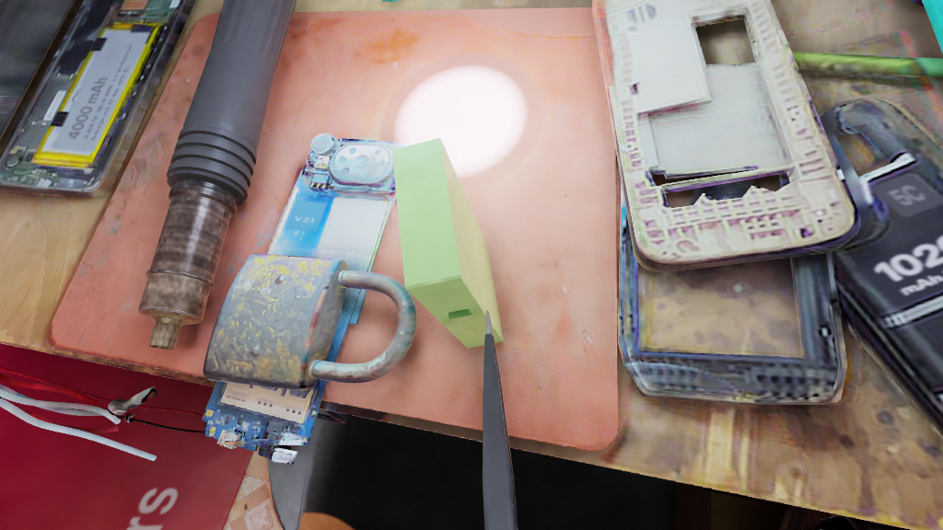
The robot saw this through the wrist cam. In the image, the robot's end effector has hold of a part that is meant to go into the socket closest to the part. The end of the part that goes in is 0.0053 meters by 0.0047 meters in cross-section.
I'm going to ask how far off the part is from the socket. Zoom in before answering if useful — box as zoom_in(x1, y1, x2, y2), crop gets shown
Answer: zoom_in(390, 270, 570, 450)
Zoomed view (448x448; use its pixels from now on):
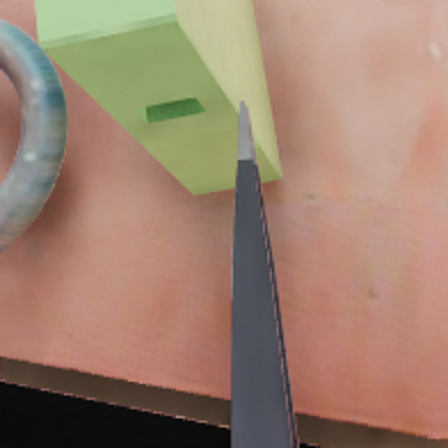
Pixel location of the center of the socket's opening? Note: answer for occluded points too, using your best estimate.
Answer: (171, 110)
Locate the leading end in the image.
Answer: (243, 104)
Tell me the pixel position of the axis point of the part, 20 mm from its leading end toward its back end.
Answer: (254, 279)
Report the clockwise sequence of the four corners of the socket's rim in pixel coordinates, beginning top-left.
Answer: (134, 109), (195, 96), (206, 112), (148, 123)
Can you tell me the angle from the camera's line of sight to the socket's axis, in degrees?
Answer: 73
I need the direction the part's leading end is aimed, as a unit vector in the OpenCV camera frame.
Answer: [-0.04, -0.92, 0.40]
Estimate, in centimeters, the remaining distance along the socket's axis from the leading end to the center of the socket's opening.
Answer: 0.10 cm
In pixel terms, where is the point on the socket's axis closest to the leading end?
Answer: (172, 119)
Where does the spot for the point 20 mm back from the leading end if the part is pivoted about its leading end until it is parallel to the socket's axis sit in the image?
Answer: (272, 277)
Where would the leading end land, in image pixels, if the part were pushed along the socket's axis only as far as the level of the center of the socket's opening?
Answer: (242, 95)
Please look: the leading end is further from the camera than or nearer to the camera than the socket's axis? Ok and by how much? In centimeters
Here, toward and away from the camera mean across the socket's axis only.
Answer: 0.15 cm nearer
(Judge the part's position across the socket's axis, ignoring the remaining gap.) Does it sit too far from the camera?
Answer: No.
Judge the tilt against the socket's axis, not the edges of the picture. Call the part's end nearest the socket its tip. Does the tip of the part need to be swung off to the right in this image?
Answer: No.
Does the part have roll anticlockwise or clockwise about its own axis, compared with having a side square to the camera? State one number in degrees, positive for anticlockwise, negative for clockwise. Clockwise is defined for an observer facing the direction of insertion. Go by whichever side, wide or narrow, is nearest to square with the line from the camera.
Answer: 12
